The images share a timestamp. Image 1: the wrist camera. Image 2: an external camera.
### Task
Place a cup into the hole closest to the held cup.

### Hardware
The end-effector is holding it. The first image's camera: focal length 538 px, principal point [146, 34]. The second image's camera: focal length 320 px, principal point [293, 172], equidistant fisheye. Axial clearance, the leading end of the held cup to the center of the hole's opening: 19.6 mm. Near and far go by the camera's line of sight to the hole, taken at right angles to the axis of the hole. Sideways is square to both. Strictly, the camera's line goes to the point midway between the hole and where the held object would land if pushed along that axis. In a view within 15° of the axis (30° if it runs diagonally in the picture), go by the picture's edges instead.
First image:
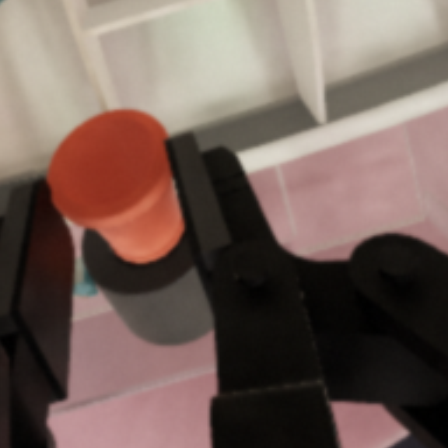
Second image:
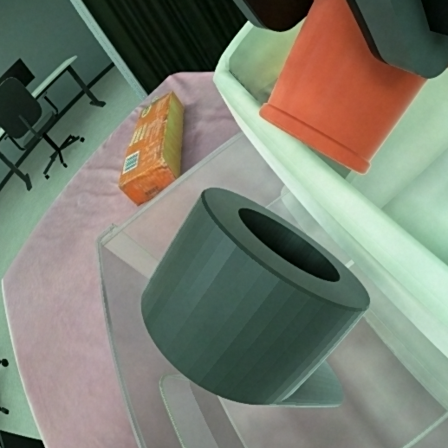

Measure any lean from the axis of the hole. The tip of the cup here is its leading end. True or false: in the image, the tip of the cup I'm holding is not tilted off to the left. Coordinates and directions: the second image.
True
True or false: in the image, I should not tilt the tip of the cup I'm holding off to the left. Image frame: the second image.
False
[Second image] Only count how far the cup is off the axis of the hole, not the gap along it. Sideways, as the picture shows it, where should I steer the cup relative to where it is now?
Further right
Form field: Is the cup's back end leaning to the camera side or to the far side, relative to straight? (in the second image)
The back end leans 6° to the camera side.
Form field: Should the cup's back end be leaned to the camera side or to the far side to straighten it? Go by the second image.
The back end should be leaned 6° to the far side.
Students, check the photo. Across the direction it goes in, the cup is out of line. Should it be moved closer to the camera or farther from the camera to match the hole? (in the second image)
Farther
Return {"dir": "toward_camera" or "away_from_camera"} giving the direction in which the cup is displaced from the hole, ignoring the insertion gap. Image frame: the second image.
{"dir": "toward_camera"}
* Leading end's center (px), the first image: [146, 224]
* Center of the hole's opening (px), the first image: [147, 224]
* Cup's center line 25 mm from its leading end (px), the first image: [113, 170]
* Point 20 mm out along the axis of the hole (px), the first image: [123, 183]
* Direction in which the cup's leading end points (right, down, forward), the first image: [0.31, 0.72, 0.62]
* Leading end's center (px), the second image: [311, 145]
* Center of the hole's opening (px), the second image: [290, 243]
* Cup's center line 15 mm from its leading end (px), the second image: [353, 70]
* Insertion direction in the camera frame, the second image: [-0.56, 0.83, 0.03]
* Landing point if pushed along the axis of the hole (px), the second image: [248, 237]
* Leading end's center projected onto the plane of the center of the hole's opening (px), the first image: [170, 266]
